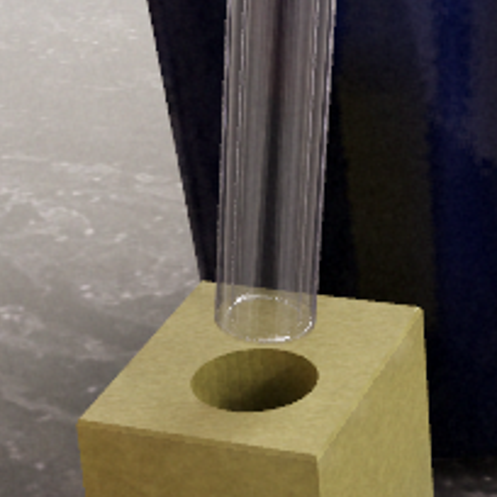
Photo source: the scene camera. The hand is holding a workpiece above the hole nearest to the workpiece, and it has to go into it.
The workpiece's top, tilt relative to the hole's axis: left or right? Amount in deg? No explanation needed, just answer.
7 deg right

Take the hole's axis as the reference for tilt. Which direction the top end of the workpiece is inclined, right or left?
It is inclined to the right.

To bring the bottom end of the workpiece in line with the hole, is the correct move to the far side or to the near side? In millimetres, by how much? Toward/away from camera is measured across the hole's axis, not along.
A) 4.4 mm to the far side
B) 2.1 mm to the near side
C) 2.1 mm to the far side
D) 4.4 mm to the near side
A

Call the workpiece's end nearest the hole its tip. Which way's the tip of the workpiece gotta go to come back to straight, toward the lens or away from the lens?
Toward

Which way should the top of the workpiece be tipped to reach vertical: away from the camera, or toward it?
away

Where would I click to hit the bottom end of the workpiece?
(264, 319)

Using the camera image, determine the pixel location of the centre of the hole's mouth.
(254, 379)

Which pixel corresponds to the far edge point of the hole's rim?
(252, 348)

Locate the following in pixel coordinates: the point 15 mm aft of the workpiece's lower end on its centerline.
(272, 173)

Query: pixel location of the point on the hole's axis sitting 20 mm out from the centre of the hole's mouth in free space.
(237, 189)

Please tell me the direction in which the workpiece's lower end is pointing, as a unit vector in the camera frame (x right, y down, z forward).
[-0.02, 0.90, 0.44]

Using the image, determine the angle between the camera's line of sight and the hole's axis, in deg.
61

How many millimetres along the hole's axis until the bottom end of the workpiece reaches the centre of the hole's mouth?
8.6 mm

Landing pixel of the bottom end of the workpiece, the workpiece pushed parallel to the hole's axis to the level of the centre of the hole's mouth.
(272, 401)

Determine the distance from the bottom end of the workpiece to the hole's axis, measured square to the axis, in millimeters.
4.6
